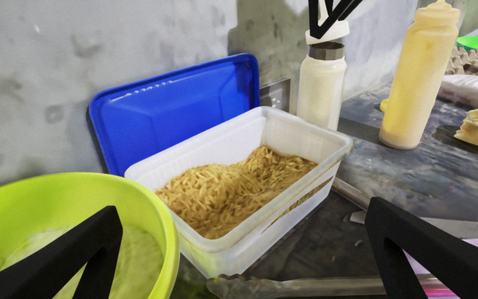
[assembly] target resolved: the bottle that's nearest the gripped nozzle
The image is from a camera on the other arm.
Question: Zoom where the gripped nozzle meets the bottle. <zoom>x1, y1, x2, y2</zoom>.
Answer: <zoom>280, 0, 380, 100</zoom>
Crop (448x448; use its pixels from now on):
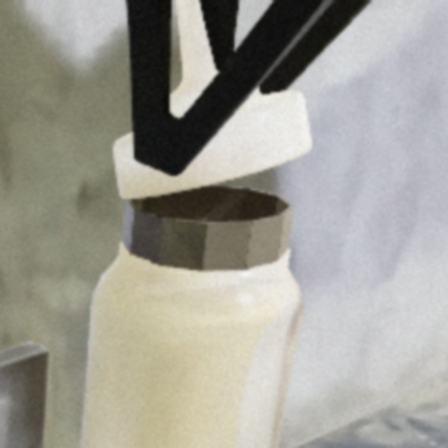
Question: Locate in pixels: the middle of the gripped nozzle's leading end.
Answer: (214, 174)
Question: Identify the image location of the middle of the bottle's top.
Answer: (208, 202)
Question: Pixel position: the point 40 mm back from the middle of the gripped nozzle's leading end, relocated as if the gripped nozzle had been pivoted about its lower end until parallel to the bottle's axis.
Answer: (232, 30)
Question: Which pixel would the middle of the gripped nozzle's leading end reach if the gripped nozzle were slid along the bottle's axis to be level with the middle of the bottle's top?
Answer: (210, 202)
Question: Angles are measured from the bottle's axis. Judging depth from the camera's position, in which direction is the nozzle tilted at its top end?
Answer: Away from the camera's position
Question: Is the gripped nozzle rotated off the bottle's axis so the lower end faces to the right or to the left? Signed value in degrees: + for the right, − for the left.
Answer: 16
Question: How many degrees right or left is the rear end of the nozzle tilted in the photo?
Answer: 16° left.
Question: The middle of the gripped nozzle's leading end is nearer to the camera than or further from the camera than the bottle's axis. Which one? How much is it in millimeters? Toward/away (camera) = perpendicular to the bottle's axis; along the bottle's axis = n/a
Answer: Unclear from this view: somewhere between 7.0 mm nearer and 4.0 mm further. I'd look again from closer, or from another side.
